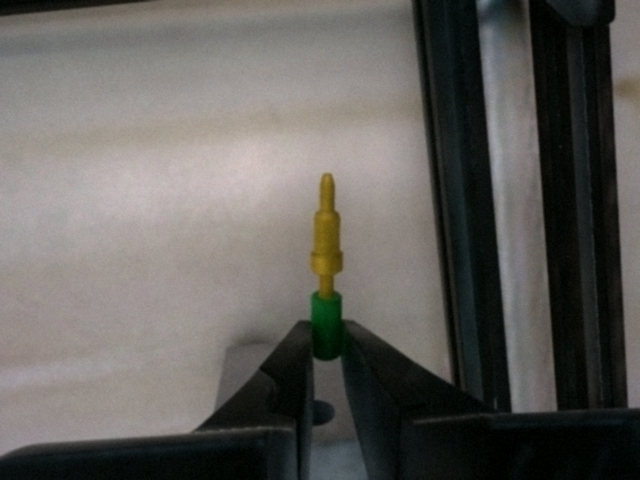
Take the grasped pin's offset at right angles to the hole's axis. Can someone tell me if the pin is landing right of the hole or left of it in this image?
It's landing right of it.

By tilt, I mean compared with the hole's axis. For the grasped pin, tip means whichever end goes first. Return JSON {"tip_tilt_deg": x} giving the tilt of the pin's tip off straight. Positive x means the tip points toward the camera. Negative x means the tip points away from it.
{"tip_tilt_deg": -12}

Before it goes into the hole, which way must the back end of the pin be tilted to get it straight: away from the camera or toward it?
The back end must be tilted 12° away from the camera.

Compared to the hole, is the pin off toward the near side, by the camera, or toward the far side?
Toward the far side, 3.3 mm.
